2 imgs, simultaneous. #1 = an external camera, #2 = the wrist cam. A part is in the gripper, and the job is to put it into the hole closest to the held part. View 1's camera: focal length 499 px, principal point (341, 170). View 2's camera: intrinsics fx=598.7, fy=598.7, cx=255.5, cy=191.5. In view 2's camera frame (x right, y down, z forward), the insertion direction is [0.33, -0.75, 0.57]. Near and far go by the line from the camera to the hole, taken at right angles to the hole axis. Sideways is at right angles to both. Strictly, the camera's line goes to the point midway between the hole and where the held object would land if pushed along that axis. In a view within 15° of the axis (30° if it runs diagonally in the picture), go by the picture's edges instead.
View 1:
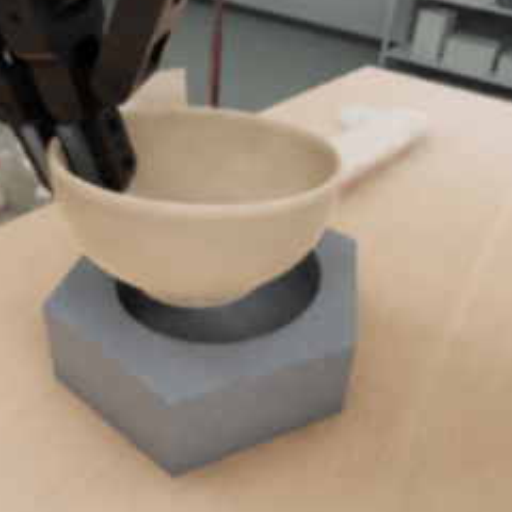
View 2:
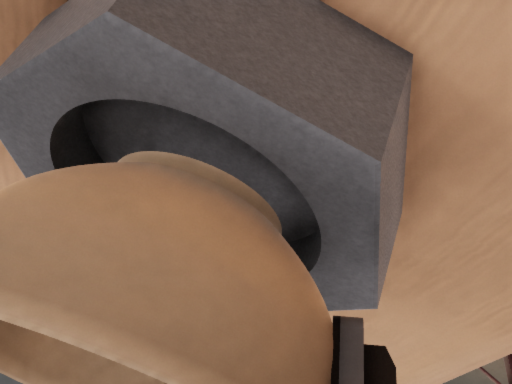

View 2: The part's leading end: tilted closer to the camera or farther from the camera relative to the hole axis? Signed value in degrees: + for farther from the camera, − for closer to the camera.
-5

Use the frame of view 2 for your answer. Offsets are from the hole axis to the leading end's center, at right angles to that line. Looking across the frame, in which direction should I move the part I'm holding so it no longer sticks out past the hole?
To the left.

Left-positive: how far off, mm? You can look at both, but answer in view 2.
-3.4 mm

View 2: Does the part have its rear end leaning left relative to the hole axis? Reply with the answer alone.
No

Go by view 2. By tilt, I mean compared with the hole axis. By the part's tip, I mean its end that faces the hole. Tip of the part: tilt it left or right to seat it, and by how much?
Right by 3°

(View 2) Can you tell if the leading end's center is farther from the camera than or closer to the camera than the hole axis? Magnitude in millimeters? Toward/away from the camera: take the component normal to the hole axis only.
9.1 mm closer

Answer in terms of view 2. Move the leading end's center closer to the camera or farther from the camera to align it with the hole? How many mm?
9.1 mm farther
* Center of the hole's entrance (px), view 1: (222, 267)
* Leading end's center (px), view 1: (200, 269)
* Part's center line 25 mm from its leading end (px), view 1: (203, 213)
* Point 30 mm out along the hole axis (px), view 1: (225, 205)
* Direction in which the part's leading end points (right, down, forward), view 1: [-0.15, 0.92, 0.36]
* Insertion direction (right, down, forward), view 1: [-0.14, 0.88, 0.46]
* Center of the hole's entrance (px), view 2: (181, 208)
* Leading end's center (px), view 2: (196, 206)
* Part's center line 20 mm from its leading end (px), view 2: (167, 272)
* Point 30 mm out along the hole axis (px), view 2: (134, 299)
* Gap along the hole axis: 2.6 mm
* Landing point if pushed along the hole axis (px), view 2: (200, 199)
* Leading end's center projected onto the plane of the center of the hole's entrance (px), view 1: (200, 274)
